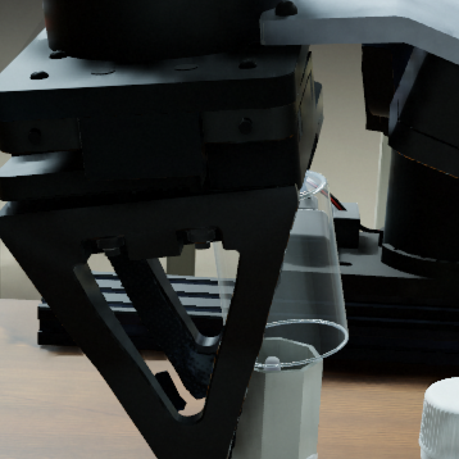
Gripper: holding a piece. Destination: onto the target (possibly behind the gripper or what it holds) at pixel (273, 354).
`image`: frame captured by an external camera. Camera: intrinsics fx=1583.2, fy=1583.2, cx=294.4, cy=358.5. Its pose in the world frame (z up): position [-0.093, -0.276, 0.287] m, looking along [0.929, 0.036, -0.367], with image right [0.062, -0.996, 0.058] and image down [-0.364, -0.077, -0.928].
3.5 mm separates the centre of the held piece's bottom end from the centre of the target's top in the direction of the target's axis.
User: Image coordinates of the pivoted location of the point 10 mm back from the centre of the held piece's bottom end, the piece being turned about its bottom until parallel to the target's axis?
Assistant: (290, 306)
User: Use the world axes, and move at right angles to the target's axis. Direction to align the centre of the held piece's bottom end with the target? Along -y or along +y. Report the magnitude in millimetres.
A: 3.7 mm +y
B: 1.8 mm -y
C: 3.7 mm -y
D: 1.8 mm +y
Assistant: A
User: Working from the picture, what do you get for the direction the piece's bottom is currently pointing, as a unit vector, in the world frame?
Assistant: [0.02, -0.18, -0.98]
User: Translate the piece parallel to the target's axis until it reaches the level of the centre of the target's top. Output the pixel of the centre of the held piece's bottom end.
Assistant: (287, 356)
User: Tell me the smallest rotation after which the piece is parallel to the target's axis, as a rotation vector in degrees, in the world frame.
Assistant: [10, 1, 0]
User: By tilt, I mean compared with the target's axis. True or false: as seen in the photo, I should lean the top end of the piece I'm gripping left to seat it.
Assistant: False
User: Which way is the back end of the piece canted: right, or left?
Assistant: It's canted left.
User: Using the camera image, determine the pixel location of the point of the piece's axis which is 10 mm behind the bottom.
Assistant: (283, 307)
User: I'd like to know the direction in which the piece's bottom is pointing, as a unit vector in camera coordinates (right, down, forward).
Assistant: [0.12, 0.92, 0.37]
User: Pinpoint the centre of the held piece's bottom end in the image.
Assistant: (288, 343)
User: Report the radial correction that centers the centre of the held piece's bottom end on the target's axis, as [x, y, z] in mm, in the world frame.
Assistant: [0.4, 3.7, 0.0]
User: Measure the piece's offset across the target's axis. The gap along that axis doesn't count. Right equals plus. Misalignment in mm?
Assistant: 3.6 mm
